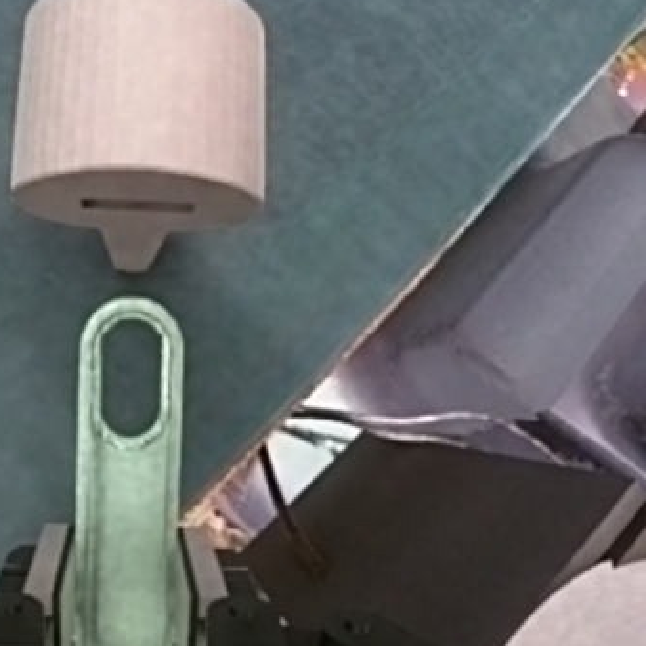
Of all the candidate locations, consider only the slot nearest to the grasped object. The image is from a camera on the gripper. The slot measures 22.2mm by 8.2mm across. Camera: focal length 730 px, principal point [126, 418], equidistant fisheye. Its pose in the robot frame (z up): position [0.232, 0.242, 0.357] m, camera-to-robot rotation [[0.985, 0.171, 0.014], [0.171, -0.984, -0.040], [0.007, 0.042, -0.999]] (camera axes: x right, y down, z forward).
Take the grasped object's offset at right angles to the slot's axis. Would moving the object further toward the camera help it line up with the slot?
Yes

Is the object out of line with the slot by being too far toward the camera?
No

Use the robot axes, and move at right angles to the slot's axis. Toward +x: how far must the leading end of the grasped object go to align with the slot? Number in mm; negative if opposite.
-0.2

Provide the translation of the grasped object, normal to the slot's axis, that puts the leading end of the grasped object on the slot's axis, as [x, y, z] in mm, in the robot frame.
[-0.2, 0.0, 6.0]

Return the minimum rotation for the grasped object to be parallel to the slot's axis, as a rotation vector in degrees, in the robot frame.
[-10, -1, -1]

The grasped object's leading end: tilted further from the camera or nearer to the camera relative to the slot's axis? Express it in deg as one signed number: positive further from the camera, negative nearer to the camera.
-10.3

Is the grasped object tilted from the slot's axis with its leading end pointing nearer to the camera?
Yes

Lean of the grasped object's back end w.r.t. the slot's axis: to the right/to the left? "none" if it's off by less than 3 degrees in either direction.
none

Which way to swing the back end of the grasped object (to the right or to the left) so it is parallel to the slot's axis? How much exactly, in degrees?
Left, 0.6 degrees

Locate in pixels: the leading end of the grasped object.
[133, 297]

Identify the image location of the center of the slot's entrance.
[136, 205]

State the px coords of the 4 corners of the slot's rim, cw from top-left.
[78, 197], [196, 203], [192, 213], [80, 208]

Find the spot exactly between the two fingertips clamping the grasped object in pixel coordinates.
[124, 578]

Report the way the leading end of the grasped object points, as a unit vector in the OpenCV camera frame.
[0.03, -0.98, -0.22]

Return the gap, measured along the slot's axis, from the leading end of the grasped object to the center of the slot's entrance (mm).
17.3 mm

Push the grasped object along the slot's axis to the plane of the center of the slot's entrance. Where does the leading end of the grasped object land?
[137, 212]
